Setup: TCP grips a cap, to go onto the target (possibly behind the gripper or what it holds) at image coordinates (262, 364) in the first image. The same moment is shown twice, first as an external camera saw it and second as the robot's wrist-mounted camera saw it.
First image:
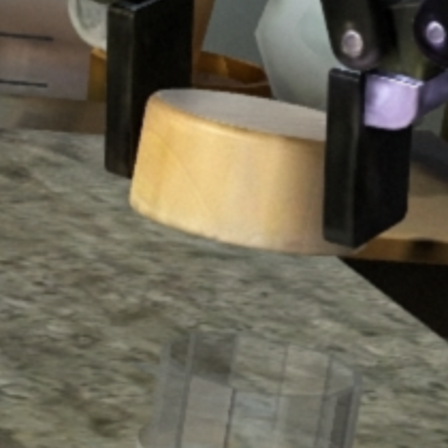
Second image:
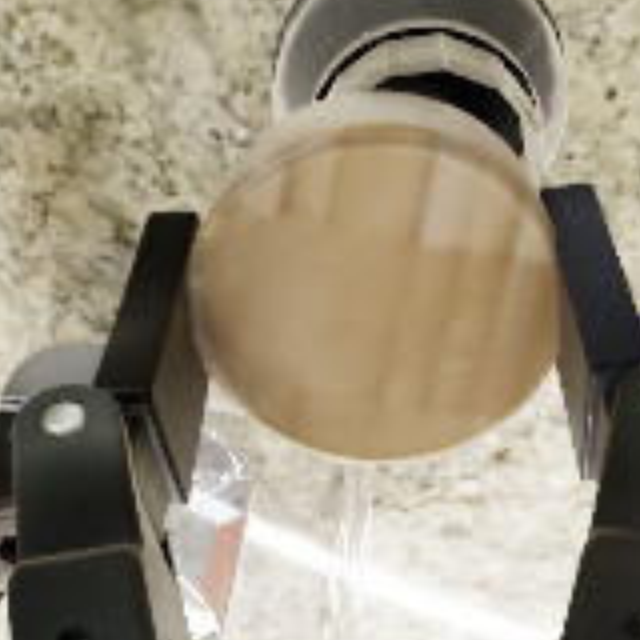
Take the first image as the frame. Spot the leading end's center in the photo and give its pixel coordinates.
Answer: x=247, y=225
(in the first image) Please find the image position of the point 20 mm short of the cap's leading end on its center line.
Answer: x=265, y=130
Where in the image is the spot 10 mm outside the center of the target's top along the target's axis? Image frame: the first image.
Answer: x=270, y=317
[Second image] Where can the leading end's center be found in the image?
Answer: x=380, y=249
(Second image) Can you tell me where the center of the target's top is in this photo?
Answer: x=429, y=176
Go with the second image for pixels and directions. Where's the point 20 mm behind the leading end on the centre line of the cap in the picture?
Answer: x=377, y=304
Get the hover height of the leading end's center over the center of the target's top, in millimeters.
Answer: 27.7 mm
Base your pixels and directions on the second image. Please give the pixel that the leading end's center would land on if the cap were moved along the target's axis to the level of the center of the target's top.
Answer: x=382, y=184
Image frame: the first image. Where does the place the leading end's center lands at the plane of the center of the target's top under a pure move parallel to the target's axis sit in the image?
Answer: x=226, y=353
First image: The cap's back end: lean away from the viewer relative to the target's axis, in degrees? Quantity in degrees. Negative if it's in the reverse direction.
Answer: 3
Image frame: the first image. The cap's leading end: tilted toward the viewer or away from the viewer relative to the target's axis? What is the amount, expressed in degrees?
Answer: Toward, 3 degrees
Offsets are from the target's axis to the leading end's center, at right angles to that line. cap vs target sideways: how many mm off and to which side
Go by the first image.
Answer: 7.7 mm, left
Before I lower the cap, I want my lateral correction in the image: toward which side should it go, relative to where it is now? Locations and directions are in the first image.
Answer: The right.
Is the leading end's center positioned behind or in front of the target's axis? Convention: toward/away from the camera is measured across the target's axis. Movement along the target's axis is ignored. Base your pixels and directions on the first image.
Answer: Behind
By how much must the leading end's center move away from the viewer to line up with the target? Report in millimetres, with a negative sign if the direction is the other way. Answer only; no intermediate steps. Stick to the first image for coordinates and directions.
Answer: -3.7
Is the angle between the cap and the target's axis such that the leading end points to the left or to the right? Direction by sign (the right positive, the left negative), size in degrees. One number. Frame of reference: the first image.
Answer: -2
